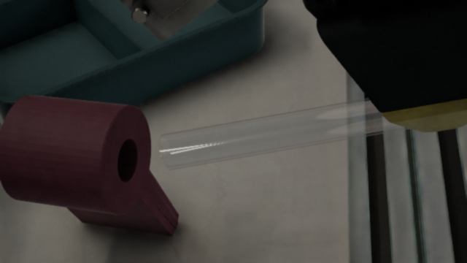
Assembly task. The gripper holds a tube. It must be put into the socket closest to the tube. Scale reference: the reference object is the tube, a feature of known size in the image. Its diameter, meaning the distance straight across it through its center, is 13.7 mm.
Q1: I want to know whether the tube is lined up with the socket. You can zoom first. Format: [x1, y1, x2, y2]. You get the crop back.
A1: [60, 13, 310, 263]
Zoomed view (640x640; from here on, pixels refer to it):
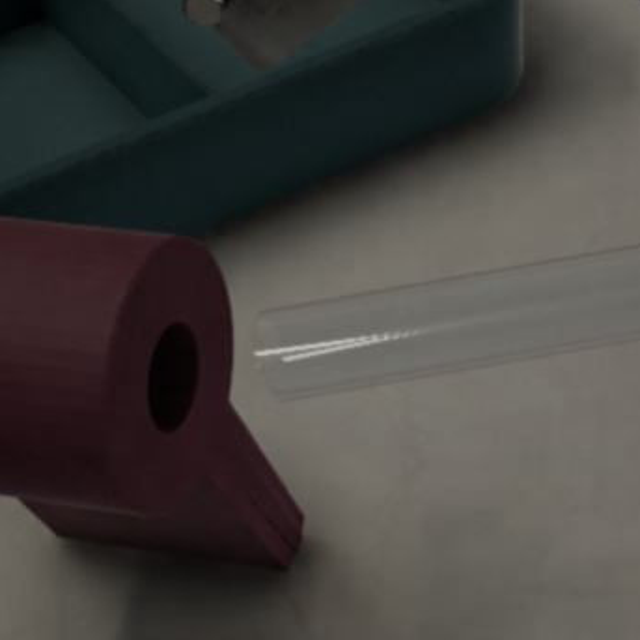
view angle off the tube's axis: 73°
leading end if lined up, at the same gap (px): (247, 386)

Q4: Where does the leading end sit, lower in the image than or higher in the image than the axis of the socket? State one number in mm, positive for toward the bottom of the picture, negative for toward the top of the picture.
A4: -4.6

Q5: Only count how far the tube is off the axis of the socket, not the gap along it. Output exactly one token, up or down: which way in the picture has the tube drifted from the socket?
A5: up

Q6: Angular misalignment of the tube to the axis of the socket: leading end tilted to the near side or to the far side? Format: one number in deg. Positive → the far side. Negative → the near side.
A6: -6

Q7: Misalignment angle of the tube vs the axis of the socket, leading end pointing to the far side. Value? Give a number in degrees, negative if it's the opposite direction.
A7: -6
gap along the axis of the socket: 12.0 mm
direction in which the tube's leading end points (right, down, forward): [-0.96, 0.17, 0.23]
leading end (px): (268, 357)
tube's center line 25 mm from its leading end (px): (431, 328)

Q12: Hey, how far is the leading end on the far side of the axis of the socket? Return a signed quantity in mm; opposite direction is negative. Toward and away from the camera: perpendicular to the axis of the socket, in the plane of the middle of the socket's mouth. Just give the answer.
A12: +6.0
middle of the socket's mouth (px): (173, 377)

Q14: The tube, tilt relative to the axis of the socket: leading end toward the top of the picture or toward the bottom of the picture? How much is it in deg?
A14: down, 16°
